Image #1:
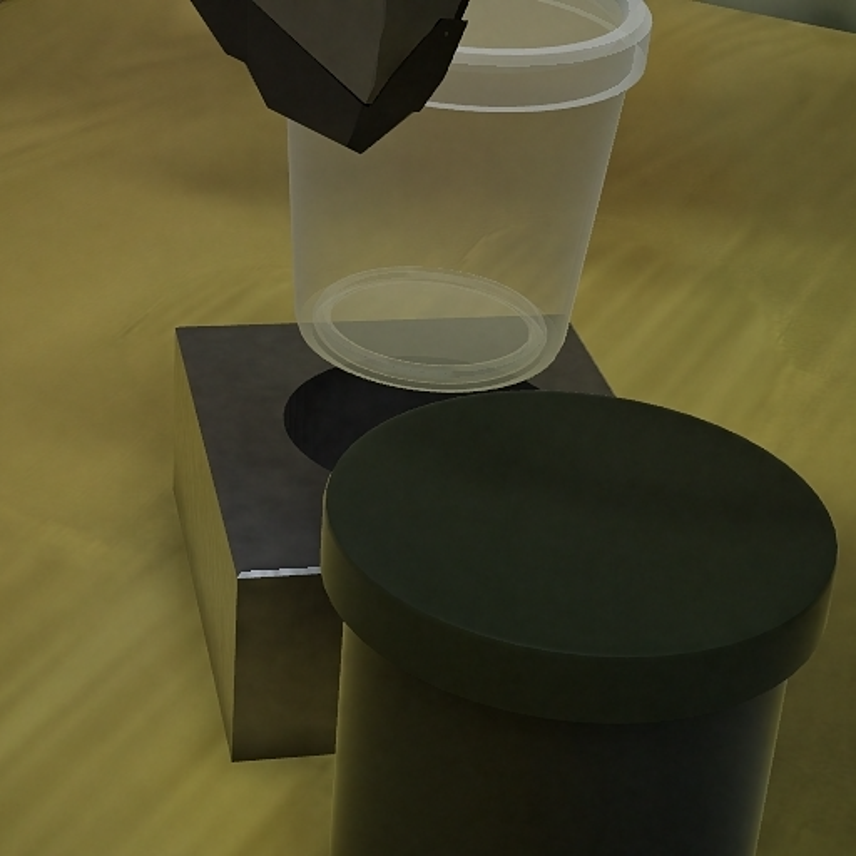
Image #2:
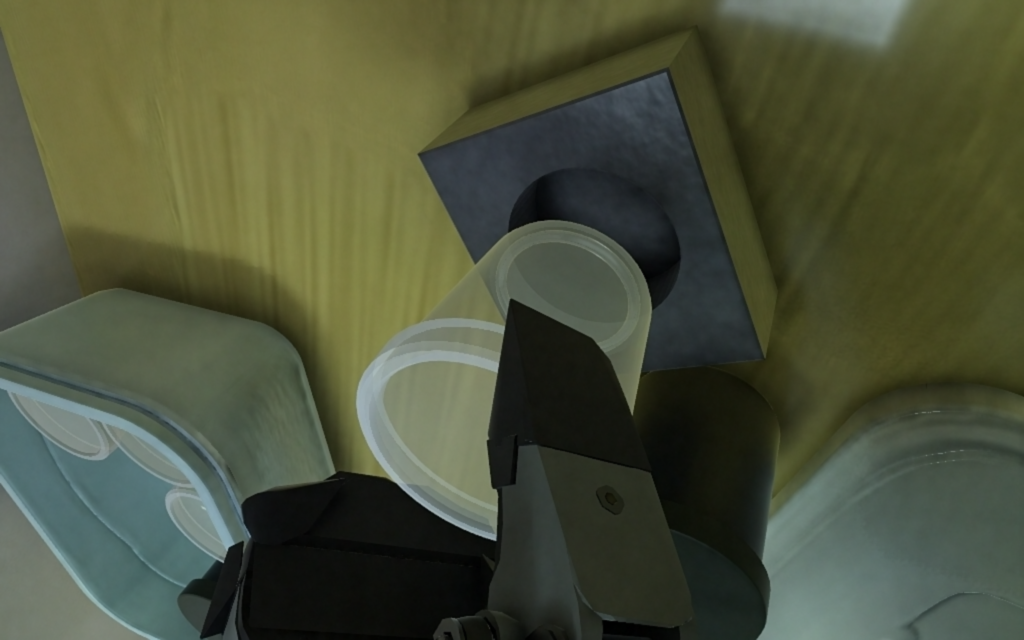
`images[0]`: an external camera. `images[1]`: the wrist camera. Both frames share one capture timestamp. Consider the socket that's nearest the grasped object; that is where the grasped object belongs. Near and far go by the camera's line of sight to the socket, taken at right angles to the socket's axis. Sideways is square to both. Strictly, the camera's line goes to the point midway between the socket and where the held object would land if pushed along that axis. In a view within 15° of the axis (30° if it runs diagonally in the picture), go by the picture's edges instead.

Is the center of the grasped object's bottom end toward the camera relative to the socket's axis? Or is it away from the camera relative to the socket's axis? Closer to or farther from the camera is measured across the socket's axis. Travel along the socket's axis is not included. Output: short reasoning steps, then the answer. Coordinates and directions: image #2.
Image #2: leading end at [567, 292], socket at [590, 250]
Image #1: leading end at [429, 332], socket at [428, 421]
Let g be the gap along the axis, d the offset away from image #2's camera, and s the offset to the right in image #2
s ≈ 0.3 mm
In image #2 it looks 12.1 mm out along the axis: 0.58 g + 0.81 d = 12.1
In image #1 it looks 14.5 mm out along the axis: 0.88 g - 0.4 d - 0.26 s = 14.5
Solving: g = 17.6 mm, d = 2.3 mm
So: away
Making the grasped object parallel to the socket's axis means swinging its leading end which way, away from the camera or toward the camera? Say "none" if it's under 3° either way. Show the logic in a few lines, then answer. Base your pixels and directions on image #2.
If it were straight, the grasped object would be seen about 40° from end-on
It's seen about 40° from end-on
Its back end leans 40 - 40 = 0°
So: none
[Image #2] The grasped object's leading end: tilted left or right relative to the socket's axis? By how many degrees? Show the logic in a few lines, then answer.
Leading end at [567, 292]
50 mm back along its center line: [495, 430]
If it were straight, that would be at [490, 426]
The difference has a component of 6.8 px right
At about 4.86 px/mm, that's 6.8 / 4.86 = 1.4 mm
Its back end leans asin(1.4 / 50) = 2° that way, so its leading end points left
So: left, 2°
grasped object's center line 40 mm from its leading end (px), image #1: [452, 102]
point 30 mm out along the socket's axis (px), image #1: [440, 259]
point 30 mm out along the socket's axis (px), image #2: [554, 313]
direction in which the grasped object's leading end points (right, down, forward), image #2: [0.35, -0.60, 0.72]
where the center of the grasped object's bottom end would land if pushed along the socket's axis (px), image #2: [588, 256]
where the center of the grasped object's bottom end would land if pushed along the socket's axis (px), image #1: [421, 427]
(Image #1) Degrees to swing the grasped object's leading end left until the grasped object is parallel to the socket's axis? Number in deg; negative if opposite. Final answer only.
-1
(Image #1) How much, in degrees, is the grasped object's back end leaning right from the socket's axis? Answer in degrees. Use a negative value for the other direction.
1
